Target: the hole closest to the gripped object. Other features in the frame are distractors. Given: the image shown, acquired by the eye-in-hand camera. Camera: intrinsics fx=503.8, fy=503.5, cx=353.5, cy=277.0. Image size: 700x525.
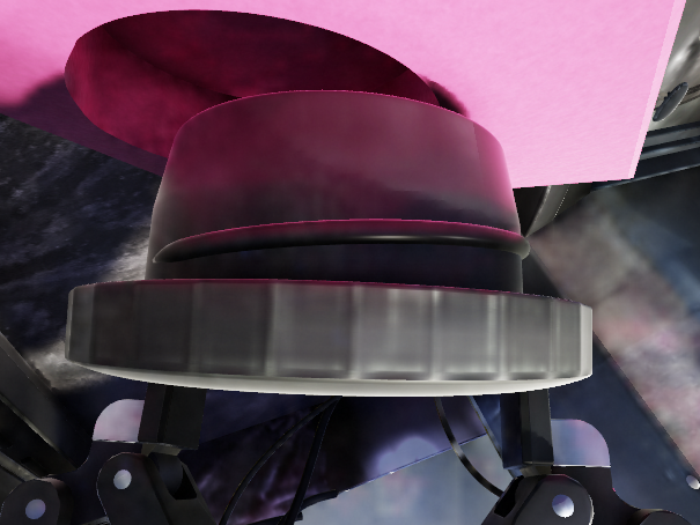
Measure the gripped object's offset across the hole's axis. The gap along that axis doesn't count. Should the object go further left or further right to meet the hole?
left

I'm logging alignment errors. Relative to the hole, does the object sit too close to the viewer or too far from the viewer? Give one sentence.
It sits too close to the viewer.

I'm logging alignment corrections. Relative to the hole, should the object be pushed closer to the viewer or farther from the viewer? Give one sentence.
It should be pushed farther from the viewer.

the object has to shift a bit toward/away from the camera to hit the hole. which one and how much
away, 3.2 mm
